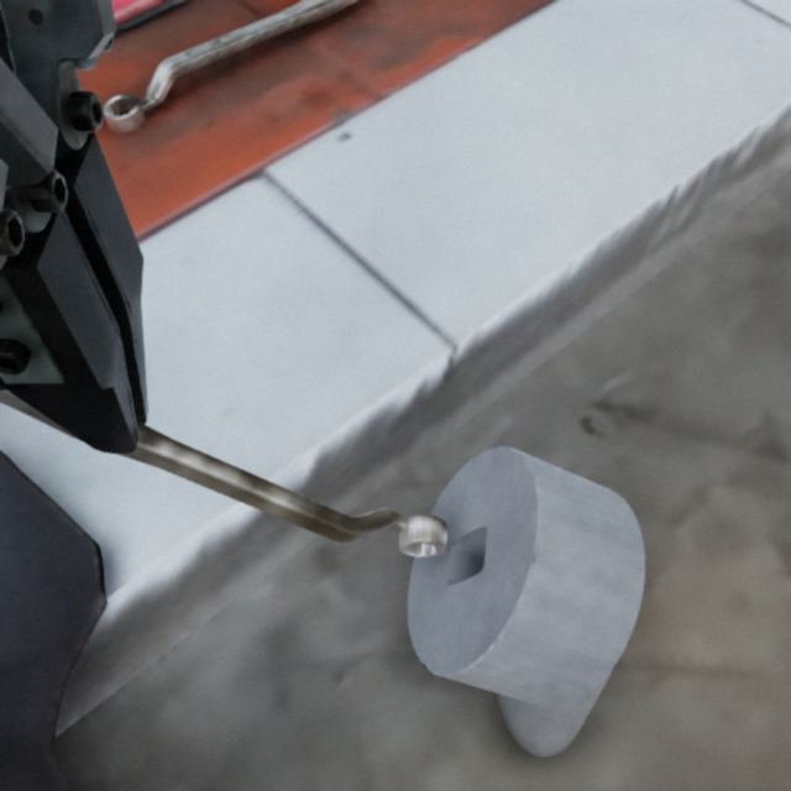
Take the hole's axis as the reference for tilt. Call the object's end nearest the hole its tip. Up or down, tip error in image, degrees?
Down 2.5°

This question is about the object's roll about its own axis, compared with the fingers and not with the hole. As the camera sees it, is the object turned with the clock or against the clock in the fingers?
with

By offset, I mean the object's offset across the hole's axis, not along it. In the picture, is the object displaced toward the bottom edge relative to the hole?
No

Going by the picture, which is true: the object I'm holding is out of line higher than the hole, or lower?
higher

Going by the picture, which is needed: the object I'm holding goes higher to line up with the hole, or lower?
lower

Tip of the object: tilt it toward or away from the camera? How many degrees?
Toward, 4.2°

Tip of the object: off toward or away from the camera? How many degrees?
Away, 4.2°

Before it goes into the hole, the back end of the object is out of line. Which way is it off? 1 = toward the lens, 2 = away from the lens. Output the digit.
1

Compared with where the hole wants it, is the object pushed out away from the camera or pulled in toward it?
Pushed out

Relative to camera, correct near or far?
Near

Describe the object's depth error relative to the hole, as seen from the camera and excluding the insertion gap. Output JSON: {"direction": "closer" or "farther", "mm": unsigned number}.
{"direction": "farther", "mm": 8.4}
